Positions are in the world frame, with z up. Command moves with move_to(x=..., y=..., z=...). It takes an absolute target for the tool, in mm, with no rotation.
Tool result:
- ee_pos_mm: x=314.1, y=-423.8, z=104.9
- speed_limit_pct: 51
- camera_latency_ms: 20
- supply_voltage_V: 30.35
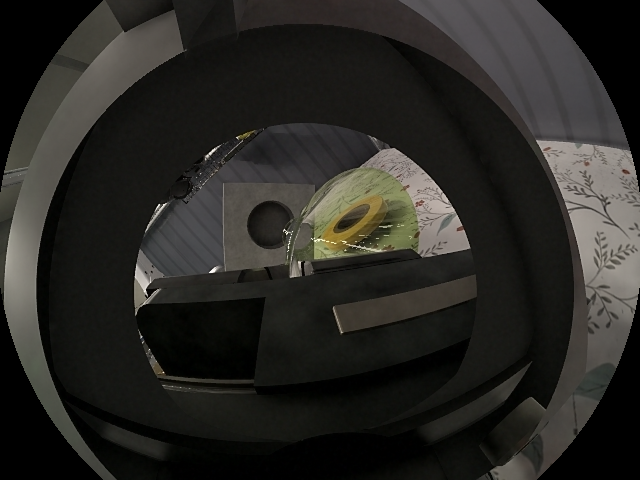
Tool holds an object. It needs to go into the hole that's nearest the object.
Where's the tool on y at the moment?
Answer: -423.8 mm
